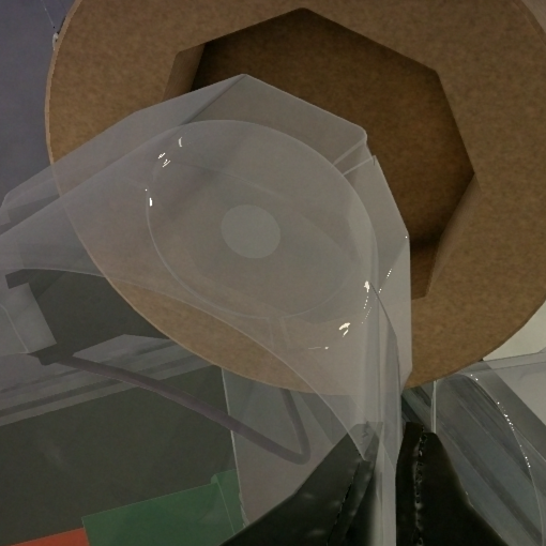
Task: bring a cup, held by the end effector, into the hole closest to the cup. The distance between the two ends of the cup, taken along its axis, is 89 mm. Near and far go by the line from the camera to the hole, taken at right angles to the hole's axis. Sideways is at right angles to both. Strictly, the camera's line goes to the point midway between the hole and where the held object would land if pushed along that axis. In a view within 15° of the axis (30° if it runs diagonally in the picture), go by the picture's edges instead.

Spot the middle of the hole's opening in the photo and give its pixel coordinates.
(309, 181)
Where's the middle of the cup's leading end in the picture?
(255, 223)
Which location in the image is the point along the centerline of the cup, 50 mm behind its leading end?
(184, 358)
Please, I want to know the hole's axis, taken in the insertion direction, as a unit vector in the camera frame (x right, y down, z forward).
[0.13, -0.55, 0.83]
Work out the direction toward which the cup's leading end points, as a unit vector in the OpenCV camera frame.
[0.11, -0.53, 0.84]
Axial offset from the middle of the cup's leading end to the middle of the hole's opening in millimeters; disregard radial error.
9.3 mm
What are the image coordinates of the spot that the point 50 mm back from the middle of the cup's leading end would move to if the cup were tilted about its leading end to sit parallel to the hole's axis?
(179, 362)
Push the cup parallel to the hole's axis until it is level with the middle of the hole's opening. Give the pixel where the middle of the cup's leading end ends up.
(265, 203)
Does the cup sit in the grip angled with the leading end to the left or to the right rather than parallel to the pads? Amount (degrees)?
Right, 4°
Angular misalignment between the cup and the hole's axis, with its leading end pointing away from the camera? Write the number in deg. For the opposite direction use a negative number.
+1
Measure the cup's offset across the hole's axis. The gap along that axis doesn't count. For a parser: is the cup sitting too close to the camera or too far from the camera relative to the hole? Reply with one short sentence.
It is too far from the camera.
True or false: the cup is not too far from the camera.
False
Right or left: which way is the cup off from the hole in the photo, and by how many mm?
Left, 6.1 mm
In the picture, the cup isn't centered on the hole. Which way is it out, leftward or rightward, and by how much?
Leftward, 6.1 mm
